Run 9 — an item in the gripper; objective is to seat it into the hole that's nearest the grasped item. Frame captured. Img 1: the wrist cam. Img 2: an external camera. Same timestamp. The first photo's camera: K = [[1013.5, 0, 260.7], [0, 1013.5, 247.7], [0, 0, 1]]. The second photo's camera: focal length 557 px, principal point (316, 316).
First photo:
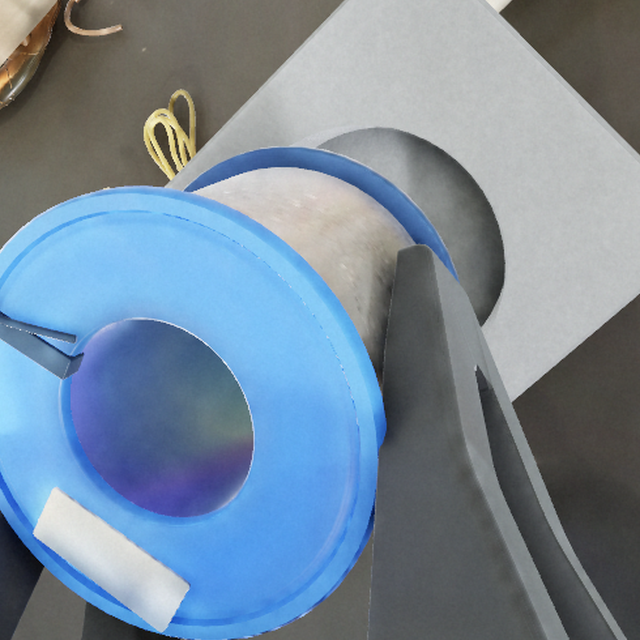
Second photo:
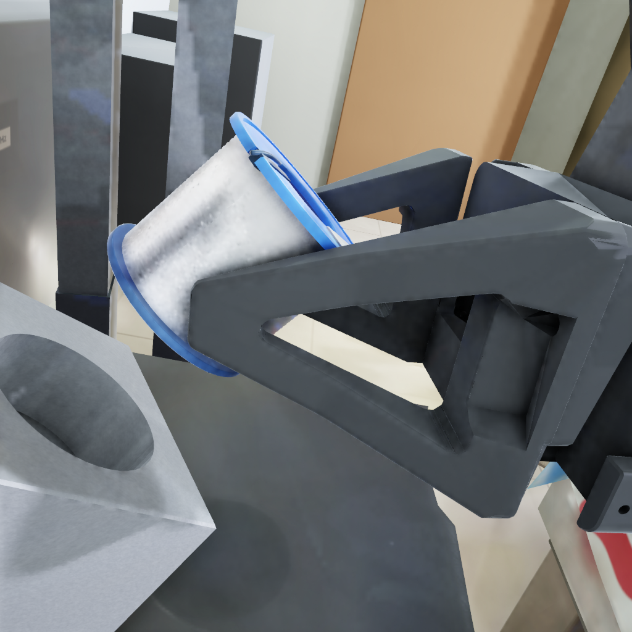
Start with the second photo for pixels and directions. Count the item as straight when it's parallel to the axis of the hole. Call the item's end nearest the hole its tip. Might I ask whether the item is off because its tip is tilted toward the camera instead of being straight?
No

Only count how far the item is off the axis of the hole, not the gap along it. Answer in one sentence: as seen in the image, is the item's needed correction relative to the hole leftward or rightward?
Its needed correction is leftward.

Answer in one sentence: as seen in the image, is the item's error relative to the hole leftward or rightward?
Its error is rightward.

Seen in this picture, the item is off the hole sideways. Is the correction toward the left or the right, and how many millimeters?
Toward the left, 1.9 mm

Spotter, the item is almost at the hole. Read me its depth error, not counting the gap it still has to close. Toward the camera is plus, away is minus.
+3.0 mm

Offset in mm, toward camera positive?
3.0 mm

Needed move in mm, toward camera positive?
-3.0 mm

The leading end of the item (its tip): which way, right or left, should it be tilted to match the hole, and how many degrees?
Right, 6°

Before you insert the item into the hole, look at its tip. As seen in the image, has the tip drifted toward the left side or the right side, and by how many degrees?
The left side, 6 degrees
